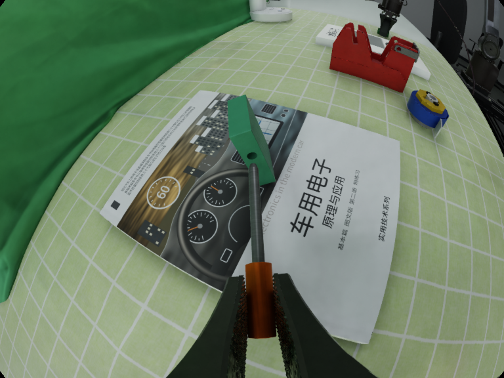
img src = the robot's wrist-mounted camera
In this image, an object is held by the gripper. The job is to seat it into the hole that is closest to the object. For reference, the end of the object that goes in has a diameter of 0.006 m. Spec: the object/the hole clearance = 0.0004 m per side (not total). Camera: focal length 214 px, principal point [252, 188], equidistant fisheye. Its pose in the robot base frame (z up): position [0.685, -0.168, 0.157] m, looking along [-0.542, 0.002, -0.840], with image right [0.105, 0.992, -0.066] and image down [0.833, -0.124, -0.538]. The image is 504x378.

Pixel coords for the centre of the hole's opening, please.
[252, 155]
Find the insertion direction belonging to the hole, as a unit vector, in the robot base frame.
[-1.00, 0.00, 0.00]
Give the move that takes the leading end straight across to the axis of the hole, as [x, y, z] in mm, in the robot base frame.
[0.0, 0.3, -1.7]
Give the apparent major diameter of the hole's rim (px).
11 px
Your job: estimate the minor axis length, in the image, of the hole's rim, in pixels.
7 px
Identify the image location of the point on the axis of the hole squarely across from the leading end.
[253, 166]
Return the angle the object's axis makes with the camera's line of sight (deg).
49.8 deg
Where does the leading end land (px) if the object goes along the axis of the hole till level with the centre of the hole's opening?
[251, 154]
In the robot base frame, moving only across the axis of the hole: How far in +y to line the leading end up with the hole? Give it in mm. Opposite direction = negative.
0.3
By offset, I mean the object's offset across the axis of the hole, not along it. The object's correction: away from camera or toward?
Away from the camera.
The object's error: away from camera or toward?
Toward the camera.
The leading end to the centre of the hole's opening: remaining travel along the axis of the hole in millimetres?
9.1 mm
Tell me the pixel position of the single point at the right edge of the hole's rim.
[257, 155]
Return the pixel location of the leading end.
[253, 165]
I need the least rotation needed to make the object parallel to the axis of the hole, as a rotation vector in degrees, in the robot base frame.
[0, 1, 4]
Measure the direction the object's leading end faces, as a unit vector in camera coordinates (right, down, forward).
[-0.04, -0.83, 0.56]
